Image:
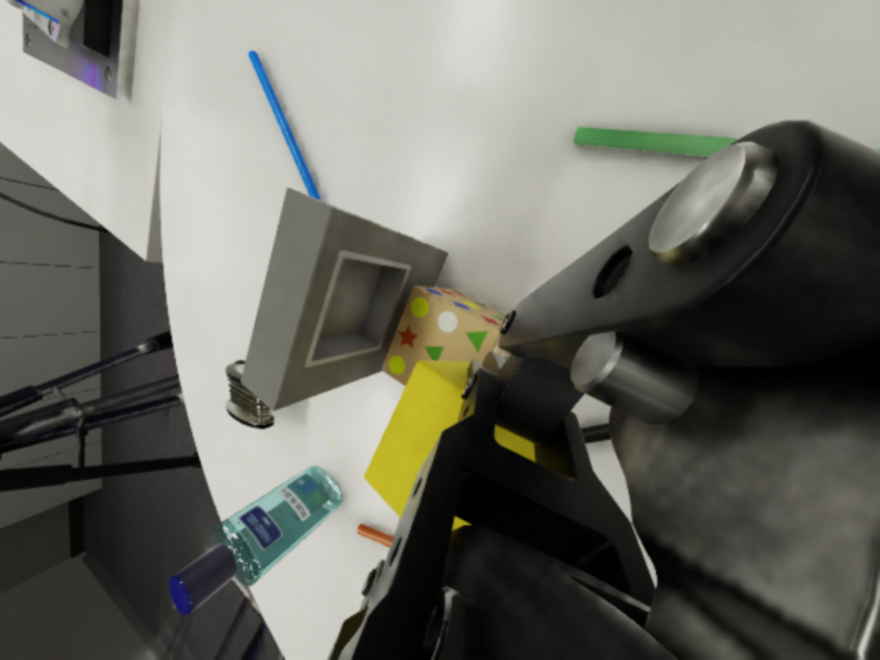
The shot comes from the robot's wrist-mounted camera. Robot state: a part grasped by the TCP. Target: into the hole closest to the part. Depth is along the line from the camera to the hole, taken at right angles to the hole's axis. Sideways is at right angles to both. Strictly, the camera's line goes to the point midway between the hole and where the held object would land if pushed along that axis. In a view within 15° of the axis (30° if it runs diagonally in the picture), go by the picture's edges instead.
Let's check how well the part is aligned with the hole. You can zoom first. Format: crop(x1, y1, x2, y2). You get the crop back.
crop(100, 140, 500, 540)
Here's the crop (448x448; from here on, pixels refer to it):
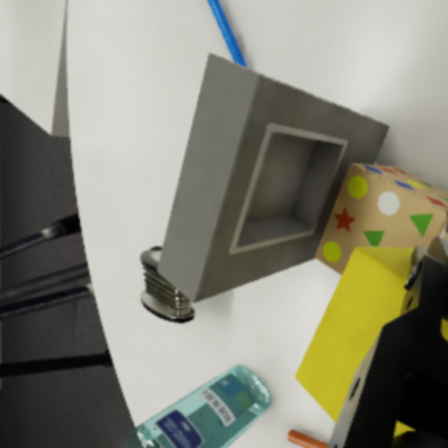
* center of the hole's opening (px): x=295, y=190
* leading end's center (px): x=364, y=302
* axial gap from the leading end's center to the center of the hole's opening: 56.1 mm
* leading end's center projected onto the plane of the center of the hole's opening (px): x=261, y=232
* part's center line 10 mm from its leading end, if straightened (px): x=386, y=317

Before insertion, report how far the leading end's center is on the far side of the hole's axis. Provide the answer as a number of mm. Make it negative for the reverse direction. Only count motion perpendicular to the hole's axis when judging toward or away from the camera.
-3.0

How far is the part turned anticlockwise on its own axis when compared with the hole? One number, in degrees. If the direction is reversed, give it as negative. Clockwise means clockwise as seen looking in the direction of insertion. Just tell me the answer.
-7

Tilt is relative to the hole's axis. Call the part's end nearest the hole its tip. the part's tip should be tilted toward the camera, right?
yes

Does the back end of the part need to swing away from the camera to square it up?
Yes

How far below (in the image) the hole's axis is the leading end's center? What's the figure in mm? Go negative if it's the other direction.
23.9

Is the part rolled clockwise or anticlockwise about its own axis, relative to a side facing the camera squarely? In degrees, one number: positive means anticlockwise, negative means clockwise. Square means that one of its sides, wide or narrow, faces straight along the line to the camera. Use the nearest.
25
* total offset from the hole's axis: 24.1 mm
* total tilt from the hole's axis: 10 deg
